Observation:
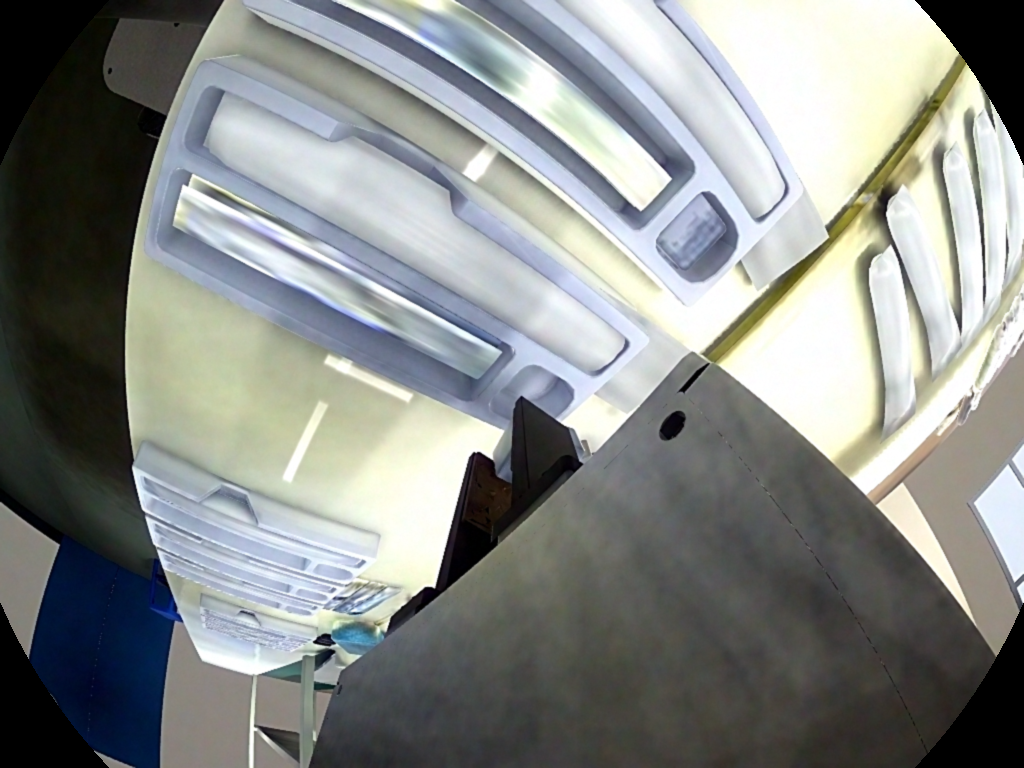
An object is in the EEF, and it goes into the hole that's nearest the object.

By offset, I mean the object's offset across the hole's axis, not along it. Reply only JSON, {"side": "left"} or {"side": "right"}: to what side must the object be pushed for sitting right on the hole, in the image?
{"side": "right"}
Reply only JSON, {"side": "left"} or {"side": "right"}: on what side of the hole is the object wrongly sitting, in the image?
{"side": "left"}
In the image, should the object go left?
No
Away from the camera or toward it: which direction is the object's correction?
Away from the camera.
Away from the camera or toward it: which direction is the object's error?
Toward the camera.
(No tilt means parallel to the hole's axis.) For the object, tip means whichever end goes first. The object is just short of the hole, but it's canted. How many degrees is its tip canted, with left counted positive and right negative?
+3°
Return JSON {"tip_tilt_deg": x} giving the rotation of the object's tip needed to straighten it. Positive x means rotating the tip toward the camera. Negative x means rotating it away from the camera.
{"tip_tilt_deg": 11}
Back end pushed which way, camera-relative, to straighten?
Away from the camera.
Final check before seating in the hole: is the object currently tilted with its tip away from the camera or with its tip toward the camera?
It is tilted with its tip 11° away from the camera.
